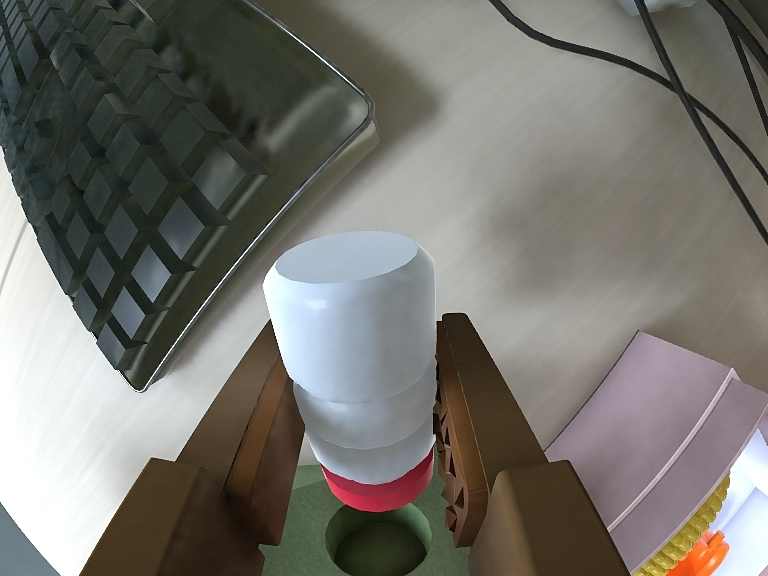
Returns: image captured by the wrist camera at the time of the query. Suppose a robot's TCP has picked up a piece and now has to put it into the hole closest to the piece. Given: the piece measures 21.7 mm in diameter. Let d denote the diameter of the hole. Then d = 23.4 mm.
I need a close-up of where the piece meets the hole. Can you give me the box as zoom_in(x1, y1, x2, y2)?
zoom_in(210, 116, 670, 576)
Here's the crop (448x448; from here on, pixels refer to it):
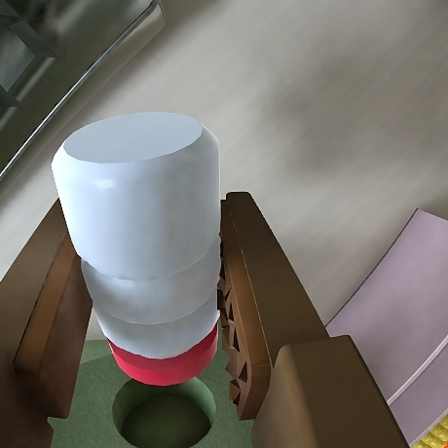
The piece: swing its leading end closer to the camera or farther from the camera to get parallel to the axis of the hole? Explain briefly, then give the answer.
If it were straight, the piece would be seen about 39° from end-on
It's seen about 36° from end-on
Its tail end leans 39 - 36 = 3° closer to the camera, so its leading end points farther from the camera
Final answer: Closer
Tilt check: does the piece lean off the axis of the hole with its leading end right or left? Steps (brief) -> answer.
Leading end at (165, 343)
30 mm back along its center line: (145, 223)
If it were straight, that would be at (156, 216)
The difference has a component of 11.9 px left
At about 6.76 px/mm, that's 11.9 / 6.76 = 1.8 mm
Its tail end leans asin(1.8 / 30) = 3° that way, so its leading end points right
Final answer: Right
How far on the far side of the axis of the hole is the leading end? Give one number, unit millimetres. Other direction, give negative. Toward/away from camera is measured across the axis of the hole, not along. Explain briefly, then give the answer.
Leading end at (165, 343), hole at (163, 408)
Gap along the axis ≈ 18.7 mm
Pushed straight in, it lands at (168, 389)
Its miss has a component of 18.2 px farther from the camera
Scale that way ≈ 3.51 px/mm
Offset = 18.2 / 3.51 = 5.2 mm
Final answer: 5.2
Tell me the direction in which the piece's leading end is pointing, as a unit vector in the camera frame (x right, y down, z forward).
[0.09, 0.90, 0.43]
